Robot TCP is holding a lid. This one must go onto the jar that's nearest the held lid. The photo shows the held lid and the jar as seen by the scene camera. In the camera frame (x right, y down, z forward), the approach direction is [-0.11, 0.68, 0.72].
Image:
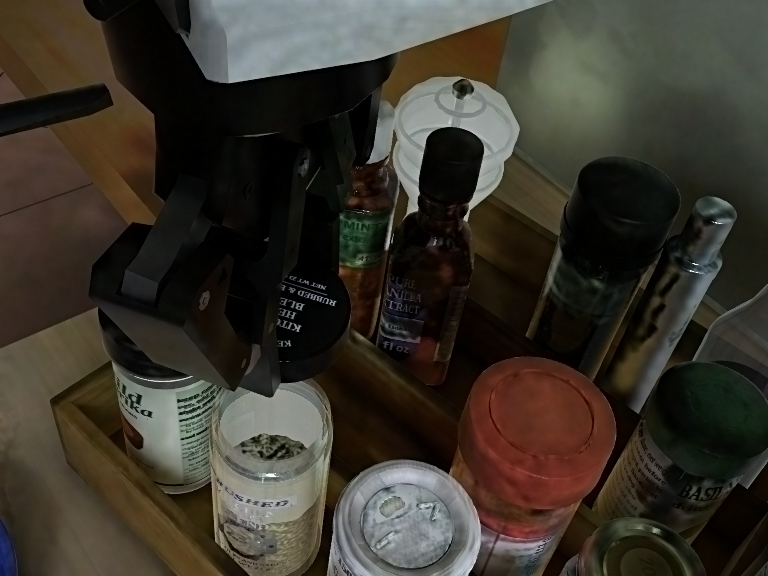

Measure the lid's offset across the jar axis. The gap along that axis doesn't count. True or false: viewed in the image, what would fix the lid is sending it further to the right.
False
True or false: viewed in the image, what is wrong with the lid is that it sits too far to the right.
True
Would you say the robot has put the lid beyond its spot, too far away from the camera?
Yes
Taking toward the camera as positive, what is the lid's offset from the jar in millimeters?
-21.7 mm
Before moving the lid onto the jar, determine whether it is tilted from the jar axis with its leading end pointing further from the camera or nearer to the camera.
further
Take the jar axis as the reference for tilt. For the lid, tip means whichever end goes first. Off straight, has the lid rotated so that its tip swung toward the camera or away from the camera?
Away from the camera
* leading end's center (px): (282, 325)
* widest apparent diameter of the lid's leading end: 134 px
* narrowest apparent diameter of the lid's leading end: 111 px
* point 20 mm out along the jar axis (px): (273, 379)
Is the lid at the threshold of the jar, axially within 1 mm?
no
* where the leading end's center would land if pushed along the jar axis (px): (281, 366)
